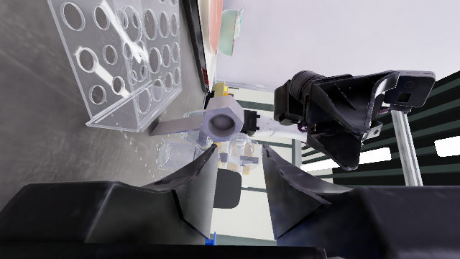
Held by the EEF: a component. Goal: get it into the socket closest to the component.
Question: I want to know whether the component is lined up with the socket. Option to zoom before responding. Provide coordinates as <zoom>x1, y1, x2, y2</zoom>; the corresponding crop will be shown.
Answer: <zoom>190, 100, 290, 200</zoom>
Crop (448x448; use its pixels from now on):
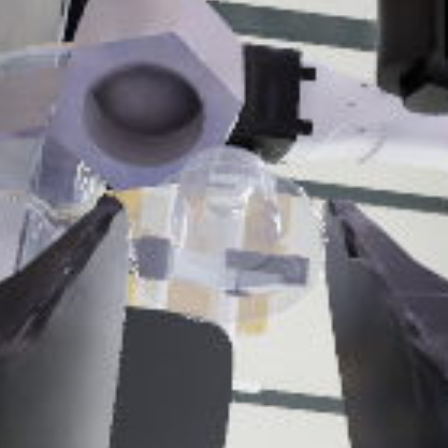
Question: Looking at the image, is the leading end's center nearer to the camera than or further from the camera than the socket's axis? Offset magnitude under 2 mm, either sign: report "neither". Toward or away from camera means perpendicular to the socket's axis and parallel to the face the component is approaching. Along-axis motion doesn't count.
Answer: further
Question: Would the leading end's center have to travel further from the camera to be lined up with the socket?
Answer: no
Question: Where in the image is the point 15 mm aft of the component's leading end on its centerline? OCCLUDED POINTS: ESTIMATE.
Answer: (226, 230)
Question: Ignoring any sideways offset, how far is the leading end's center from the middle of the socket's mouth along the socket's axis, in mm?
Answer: 13 mm
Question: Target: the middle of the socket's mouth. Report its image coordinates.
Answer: (143, 117)
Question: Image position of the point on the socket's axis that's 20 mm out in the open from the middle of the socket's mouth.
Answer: (134, 169)
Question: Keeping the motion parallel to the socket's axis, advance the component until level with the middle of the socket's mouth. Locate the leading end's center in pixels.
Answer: (225, 149)
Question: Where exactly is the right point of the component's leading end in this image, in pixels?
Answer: (272, 187)
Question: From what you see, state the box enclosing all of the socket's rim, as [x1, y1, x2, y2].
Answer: [81, 62, 204, 167]
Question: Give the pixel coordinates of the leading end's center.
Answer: (225, 184)
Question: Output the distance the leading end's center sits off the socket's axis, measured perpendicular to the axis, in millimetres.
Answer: 20 mm
